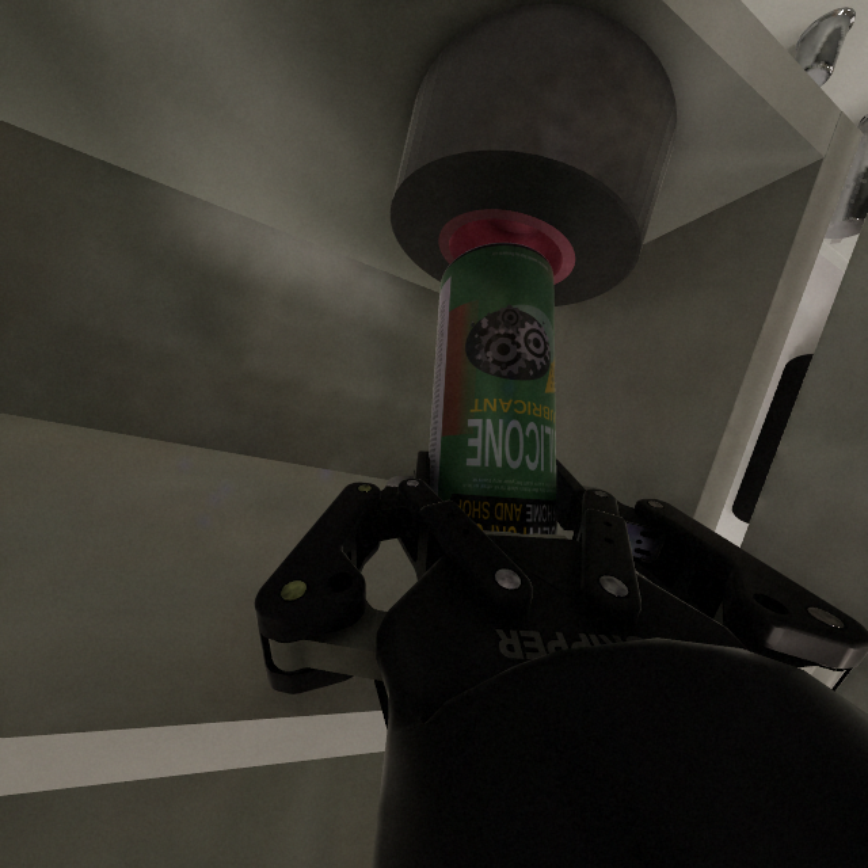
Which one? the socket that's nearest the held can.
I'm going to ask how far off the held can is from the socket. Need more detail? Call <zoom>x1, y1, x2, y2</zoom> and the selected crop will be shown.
<zoom>290, 150, 760, 620</zoom>
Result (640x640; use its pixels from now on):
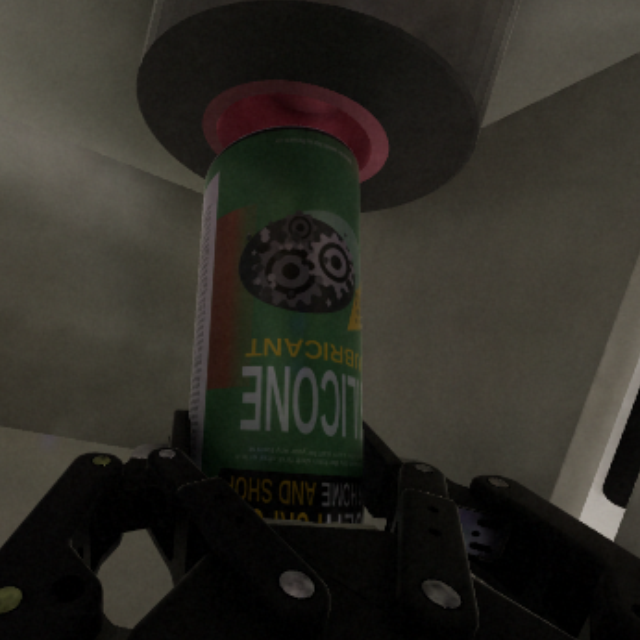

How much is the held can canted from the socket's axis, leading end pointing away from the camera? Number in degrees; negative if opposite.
+15

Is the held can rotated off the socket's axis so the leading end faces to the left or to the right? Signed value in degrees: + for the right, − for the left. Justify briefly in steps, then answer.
Leading end at (279, 183)
50 mm back along its center line: (275, 288)
If it were straight, that would be at (248, 294)
The difference has a component of 23.8 px to the right
At about 2.3 px/mm, that's 23.8 / 2.3 = 10.3 mm
Its back end leans asin(10.3 / 50) = 12° that way, so its leading end points to the left
Answer: -12

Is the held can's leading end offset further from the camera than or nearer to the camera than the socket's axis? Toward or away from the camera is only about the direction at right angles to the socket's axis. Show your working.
Leading end at (279, 183), socket at (290, 147)
Gap along the axis ≈ 17.9 mm
Pushed straight in, it lands at (290, 142)
Its miss has a component of 4.8 px nearer to the camera
Scale that way ≈ 1.26 px/mm
Offset = 4.8 / 1.26 = 3.8 mm
Answer: nearer

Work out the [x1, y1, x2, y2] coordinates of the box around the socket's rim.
[216, 93, 370, 184]

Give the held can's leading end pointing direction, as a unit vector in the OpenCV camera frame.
[0.06, -0.98, 0.18]

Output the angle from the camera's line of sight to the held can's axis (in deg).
52 degrees

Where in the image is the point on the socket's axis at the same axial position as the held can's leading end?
(279, 187)
